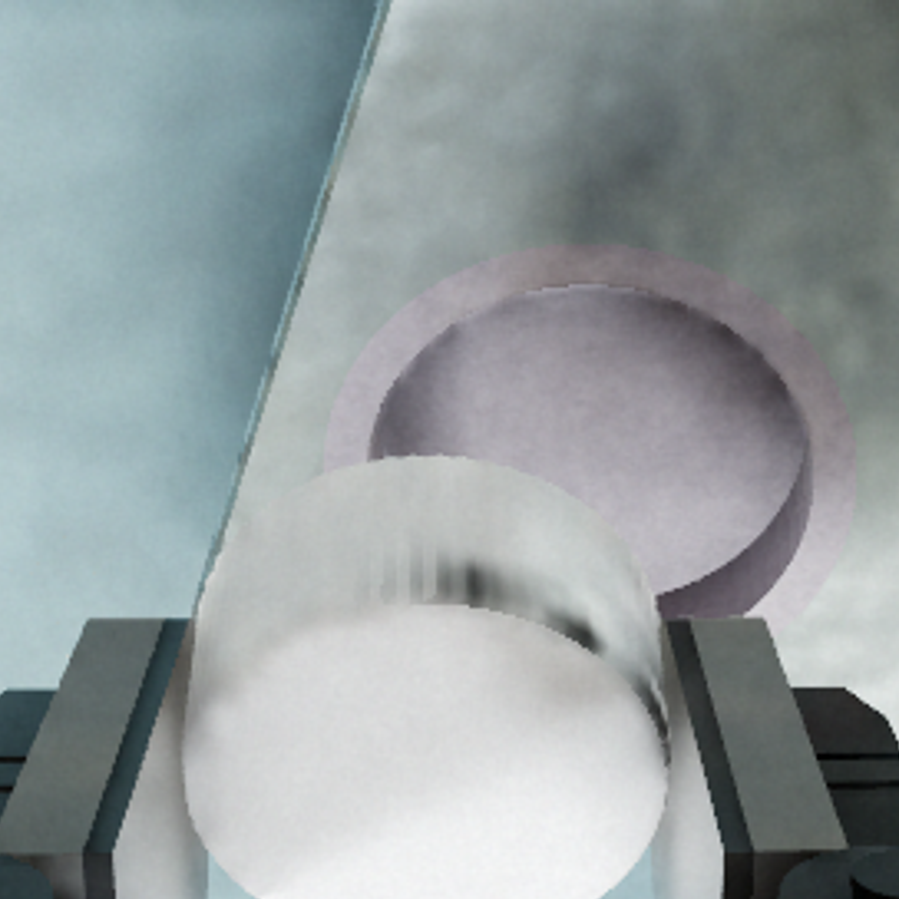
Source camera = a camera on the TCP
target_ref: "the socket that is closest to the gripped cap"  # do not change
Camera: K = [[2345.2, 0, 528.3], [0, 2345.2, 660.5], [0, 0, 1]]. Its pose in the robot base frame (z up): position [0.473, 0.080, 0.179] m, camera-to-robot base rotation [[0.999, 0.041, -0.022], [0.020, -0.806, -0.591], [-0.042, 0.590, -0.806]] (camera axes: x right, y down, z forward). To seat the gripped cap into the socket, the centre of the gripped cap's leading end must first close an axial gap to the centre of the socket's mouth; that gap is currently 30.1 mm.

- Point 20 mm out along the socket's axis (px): (583, 629)
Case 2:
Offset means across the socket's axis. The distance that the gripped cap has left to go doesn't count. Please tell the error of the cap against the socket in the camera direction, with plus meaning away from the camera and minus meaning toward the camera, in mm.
-5.9 mm
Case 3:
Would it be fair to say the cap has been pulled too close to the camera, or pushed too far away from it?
pulled
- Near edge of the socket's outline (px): (610, 285)
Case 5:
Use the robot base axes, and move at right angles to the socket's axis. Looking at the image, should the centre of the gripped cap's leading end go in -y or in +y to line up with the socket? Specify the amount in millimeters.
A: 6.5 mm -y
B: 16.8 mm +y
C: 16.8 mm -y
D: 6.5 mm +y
A
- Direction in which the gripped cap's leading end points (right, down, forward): [-0.02, -0.66, 0.75]
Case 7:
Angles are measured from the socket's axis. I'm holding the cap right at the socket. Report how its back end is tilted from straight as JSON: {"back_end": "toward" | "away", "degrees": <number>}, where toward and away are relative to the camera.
{"back_end": "away", "degrees": 4.6}
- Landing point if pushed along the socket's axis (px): (458, 411)
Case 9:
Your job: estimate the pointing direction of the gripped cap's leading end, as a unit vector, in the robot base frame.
[-0.07, 0.08, -0.99]
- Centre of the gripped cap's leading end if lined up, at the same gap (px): (580, 712)
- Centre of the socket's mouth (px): (589, 486)
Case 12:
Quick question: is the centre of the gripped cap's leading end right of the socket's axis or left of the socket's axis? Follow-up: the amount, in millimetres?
11.0 mm left
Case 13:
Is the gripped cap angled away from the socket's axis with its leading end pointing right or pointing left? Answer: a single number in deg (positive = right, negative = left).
-4.0
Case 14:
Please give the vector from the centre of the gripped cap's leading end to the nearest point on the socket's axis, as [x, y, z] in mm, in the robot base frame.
[10.6, -6.5, 0.0]
